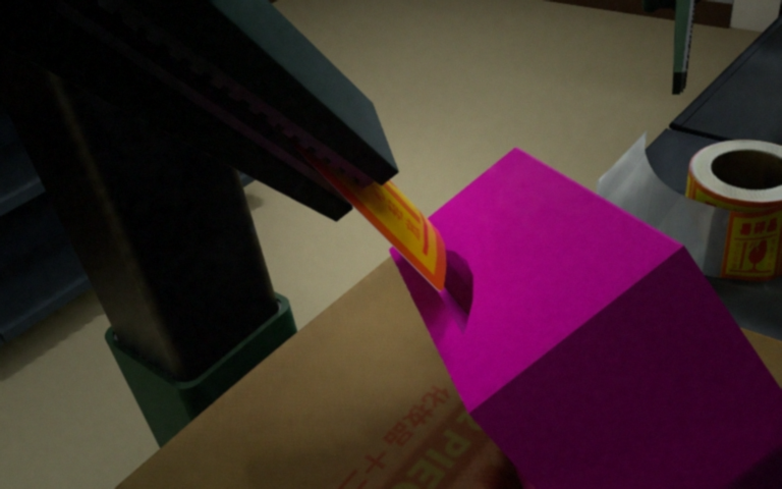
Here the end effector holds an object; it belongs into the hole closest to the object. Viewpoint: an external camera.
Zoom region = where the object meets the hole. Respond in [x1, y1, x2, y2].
[280, 150, 560, 430]
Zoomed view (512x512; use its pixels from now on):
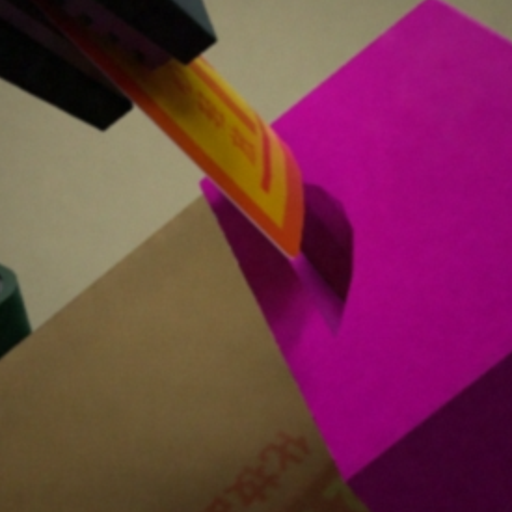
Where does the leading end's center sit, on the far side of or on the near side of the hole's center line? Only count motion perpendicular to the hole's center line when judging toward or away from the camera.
far side
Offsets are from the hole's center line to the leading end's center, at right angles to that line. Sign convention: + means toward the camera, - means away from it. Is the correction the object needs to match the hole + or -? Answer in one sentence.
The correction is +.
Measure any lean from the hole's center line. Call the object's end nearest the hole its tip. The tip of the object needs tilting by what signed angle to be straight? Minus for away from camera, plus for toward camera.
+2°
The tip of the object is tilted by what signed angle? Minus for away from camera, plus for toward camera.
-2°
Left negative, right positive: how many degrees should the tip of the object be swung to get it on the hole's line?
-4°
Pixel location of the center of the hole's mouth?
[312, 226]
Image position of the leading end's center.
[268, 167]
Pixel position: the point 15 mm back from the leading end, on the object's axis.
[192, 89]
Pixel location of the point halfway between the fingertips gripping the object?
[120, 7]
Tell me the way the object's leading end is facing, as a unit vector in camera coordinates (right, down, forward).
[0.66, 0.66, 0.36]
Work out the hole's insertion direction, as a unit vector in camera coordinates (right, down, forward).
[0.61, 0.72, 0.33]
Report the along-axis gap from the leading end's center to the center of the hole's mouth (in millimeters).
6.1 mm
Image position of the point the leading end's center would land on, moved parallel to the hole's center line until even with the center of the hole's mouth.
[296, 200]
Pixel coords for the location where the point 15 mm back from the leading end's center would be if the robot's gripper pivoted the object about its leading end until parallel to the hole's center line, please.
[197, 82]
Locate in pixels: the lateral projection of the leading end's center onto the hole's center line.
[283, 191]
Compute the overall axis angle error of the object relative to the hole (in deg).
5°
